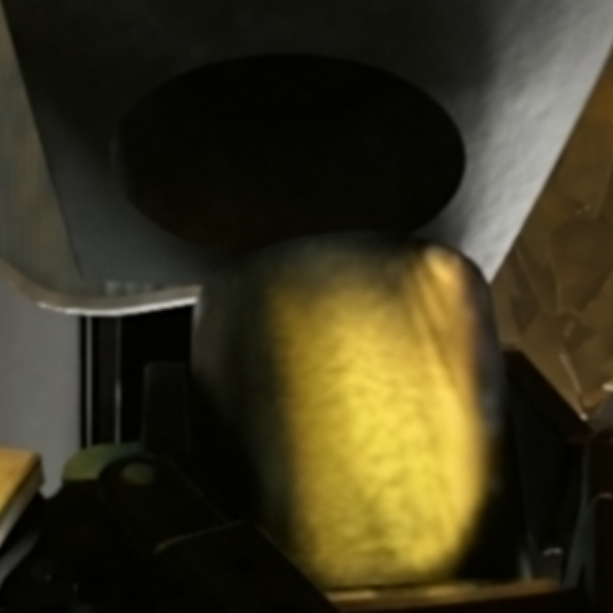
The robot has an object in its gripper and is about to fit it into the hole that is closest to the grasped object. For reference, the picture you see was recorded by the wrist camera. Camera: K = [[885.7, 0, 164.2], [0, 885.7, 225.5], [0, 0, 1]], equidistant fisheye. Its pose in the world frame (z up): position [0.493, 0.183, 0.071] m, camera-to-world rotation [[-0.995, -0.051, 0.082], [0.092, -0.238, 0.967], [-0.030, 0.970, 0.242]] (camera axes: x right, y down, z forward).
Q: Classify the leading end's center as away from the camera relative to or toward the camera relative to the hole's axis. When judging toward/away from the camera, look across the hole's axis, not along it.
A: away
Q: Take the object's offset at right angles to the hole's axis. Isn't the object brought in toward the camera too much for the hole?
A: No
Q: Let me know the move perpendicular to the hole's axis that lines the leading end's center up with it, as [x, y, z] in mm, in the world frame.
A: [12.5, -20.8, -20.3]
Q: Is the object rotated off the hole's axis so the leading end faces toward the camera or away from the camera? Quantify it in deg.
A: toward, 2°
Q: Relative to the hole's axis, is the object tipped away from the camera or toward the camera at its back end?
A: away
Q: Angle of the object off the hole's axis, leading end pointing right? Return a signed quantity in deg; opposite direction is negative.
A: -4
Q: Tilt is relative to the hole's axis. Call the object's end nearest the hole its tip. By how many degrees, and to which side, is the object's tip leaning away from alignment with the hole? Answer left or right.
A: 4 degrees, left
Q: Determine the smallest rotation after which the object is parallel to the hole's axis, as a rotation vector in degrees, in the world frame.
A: [2, 3, 3]
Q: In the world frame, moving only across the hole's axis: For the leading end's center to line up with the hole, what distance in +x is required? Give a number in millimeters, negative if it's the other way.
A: 12.5
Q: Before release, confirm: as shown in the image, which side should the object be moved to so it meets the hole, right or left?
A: Left
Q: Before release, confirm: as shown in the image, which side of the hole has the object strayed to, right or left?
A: Right
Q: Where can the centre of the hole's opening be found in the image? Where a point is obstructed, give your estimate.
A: (288, 174)
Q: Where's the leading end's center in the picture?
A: (341, 296)
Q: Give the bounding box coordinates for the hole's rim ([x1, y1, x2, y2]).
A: [110, 54, 466, 260]
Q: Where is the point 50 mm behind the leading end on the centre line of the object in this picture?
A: (356, 559)
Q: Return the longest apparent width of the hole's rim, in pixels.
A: 356 px
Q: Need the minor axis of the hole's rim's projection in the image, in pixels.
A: 206 px
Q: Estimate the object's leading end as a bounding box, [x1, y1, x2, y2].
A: [196, 225, 483, 348]
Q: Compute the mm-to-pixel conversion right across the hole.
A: 6.0
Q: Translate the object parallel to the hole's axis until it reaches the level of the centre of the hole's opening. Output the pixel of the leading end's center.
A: (340, 260)
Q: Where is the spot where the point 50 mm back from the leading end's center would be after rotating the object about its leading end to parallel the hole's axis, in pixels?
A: (337, 558)
